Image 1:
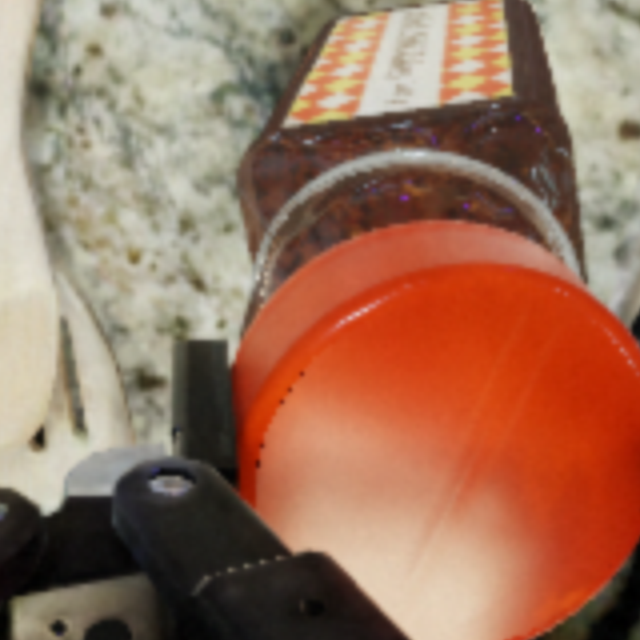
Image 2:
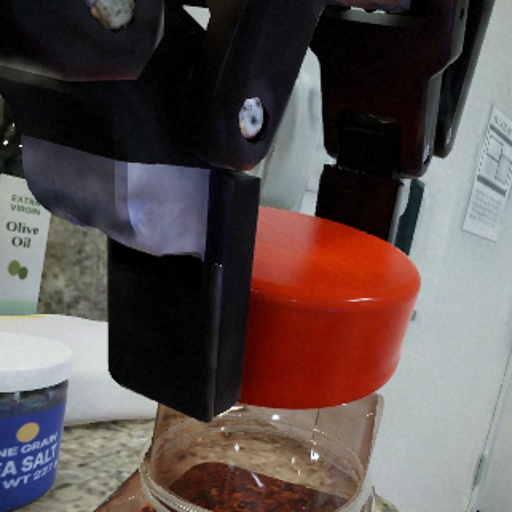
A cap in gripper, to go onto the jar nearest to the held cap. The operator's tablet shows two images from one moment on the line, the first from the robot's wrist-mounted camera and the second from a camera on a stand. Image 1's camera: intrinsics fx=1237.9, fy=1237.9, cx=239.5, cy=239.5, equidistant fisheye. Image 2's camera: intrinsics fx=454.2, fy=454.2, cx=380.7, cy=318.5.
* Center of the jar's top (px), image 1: (408, 369)
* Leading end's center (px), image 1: (425, 414)
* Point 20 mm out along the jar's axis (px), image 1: (399, 439)
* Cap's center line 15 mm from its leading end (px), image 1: (448, 460)
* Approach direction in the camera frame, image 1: [0.18, -0.36, 0.91]
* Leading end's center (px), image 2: (278, 333)
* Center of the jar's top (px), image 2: (281, 377)
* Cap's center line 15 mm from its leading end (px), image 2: (289, 271)
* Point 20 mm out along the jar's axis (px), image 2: (297, 295)
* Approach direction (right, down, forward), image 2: [-0.22, 0.96, 0.14]
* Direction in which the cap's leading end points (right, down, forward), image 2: [-0.24, 0.89, 0.39]
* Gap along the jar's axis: 10.9 mm
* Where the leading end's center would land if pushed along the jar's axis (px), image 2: (269, 378)
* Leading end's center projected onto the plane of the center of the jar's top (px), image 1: (429, 378)
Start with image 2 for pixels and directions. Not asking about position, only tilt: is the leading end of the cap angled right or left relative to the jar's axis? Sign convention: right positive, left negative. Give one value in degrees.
0.9
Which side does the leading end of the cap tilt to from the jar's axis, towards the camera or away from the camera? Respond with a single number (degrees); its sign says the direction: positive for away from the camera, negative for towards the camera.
14.9
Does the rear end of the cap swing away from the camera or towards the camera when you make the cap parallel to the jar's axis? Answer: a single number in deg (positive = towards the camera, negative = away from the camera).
-14.9
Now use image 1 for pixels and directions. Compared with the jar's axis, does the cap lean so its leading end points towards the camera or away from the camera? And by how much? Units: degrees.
6.9 degrees away
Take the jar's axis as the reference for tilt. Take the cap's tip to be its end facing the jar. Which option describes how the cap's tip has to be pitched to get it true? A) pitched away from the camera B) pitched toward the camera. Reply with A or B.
B
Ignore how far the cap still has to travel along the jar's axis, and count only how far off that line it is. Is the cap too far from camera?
Yes
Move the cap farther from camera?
No
